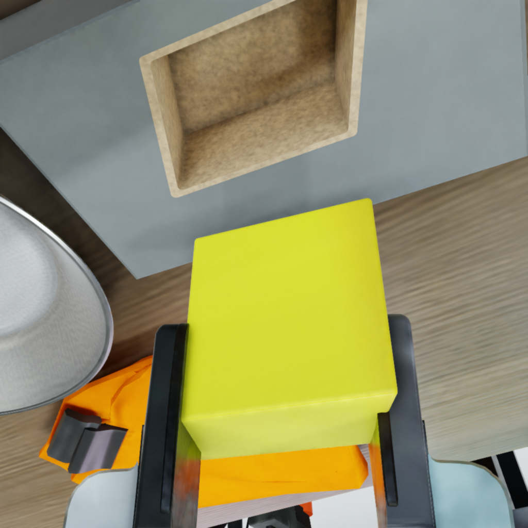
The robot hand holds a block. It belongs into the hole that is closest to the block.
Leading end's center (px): (279, 256)
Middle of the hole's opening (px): (255, 99)
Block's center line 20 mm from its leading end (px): (280, 335)
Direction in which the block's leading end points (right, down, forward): [0.00, -0.83, 0.55]
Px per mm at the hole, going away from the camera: 4.1
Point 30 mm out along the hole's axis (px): (261, 188)
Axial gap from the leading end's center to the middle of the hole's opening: 21.0 mm
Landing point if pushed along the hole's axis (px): (273, 195)
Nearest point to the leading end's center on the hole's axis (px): (259, 157)

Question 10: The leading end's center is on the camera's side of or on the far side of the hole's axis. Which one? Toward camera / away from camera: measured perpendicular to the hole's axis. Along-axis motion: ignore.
Far side

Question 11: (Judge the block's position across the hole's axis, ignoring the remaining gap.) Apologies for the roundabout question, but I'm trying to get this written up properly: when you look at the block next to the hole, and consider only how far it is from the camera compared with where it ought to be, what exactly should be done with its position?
Move it closer to the camera

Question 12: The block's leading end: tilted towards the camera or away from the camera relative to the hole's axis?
Towards

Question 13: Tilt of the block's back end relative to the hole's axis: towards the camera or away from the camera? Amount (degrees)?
9 degrees away
